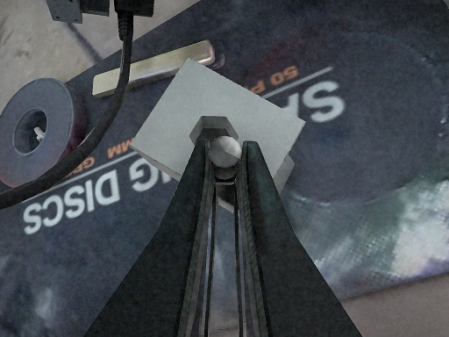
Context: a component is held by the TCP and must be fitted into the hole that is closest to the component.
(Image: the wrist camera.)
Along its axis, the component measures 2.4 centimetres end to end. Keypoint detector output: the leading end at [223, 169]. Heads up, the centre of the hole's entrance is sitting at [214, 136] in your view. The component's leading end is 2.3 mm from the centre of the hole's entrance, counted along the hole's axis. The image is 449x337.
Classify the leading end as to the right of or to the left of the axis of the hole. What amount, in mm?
3.4 mm right
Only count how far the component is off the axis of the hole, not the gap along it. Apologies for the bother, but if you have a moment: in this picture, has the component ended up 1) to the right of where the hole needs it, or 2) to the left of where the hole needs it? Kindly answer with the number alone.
1
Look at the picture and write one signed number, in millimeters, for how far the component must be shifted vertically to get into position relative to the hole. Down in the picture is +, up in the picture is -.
-12.2 mm
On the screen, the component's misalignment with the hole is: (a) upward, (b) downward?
(b) downward
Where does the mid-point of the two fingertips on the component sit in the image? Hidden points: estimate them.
[223, 156]
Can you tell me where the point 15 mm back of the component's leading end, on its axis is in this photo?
[224, 159]
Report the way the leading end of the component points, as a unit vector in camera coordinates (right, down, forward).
[-0.02, 0.20, 0.98]
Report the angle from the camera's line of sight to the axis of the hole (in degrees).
16
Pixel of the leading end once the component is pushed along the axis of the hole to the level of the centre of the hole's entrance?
[223, 171]
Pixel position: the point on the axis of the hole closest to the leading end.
[213, 134]
